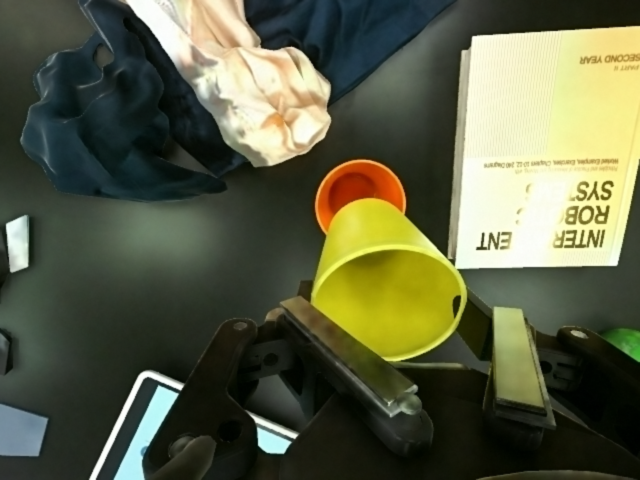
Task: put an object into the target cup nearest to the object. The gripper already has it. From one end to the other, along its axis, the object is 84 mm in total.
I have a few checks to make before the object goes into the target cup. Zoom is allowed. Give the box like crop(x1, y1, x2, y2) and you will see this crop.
crop(260, 130, 510, 380)
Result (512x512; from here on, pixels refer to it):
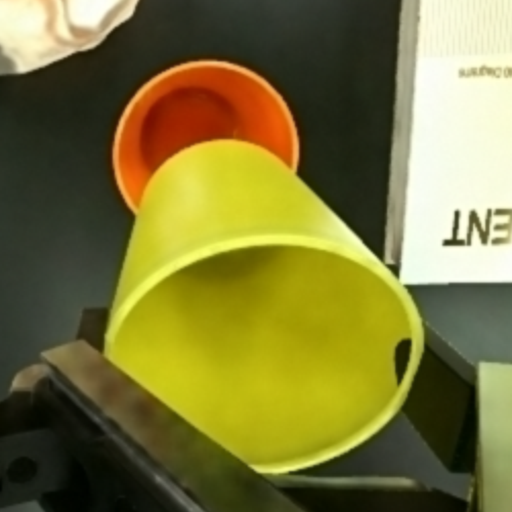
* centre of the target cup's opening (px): x=205, y=156
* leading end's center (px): x=217, y=207
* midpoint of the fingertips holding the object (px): x=240, y=331
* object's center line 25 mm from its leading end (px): x=227, y=244
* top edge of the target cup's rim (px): x=208, y=65
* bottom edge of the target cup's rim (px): x=202, y=241
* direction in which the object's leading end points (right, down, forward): [0.02, -0.50, 0.86]
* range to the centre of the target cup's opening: 25.7 cm
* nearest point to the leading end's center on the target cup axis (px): x=215, y=168
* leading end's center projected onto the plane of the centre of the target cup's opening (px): x=207, y=189
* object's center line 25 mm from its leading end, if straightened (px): x=226, y=223
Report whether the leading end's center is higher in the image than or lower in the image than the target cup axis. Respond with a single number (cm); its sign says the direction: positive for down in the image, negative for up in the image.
1.43
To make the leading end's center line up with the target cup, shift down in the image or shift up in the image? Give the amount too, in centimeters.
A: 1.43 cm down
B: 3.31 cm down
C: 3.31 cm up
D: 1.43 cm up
D
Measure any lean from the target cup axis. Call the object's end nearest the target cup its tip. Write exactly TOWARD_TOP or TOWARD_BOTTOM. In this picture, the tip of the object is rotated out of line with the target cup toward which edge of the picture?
TOWARD_TOP
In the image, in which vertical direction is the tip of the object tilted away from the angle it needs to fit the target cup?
Up
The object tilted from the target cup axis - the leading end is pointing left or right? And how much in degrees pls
left, 1°
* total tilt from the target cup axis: 17°
